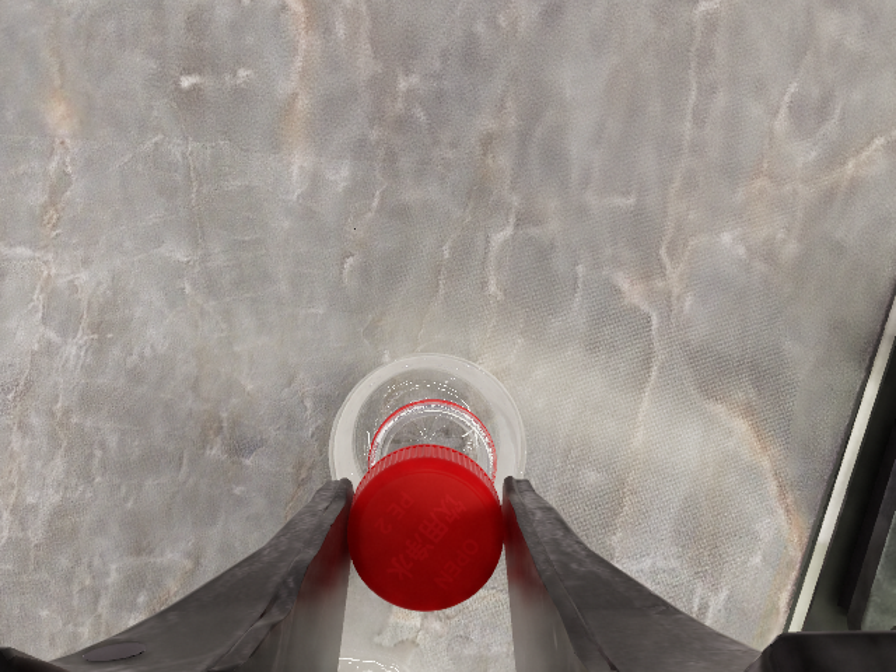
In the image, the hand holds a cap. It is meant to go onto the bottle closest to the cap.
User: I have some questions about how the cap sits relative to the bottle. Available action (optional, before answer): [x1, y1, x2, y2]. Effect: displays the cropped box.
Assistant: [270, 352, 590, 672]
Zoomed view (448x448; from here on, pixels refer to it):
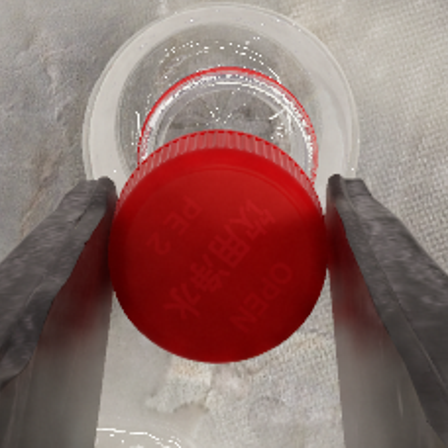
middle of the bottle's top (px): [229, 162]
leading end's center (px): [218, 233]
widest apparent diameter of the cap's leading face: 213 px
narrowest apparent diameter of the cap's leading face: 207 px
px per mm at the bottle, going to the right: 6.9
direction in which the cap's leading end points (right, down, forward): [-0.03, -0.06, 1.00]
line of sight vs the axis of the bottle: 4.2 degrees
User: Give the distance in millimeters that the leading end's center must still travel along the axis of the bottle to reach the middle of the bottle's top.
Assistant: Hard to tell from nearly end-on: roughly 5 to 22 mm. A look from the side would help.
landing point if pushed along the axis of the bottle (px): [217, 223]
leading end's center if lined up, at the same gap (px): [230, 168]
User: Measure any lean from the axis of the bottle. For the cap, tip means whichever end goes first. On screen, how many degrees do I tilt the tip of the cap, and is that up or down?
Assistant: 8.9°, down
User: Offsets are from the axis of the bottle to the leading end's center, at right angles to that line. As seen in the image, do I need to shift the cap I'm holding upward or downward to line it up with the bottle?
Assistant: upward
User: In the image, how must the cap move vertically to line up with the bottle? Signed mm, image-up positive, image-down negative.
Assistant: +9 mm
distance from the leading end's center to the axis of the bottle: 9 mm
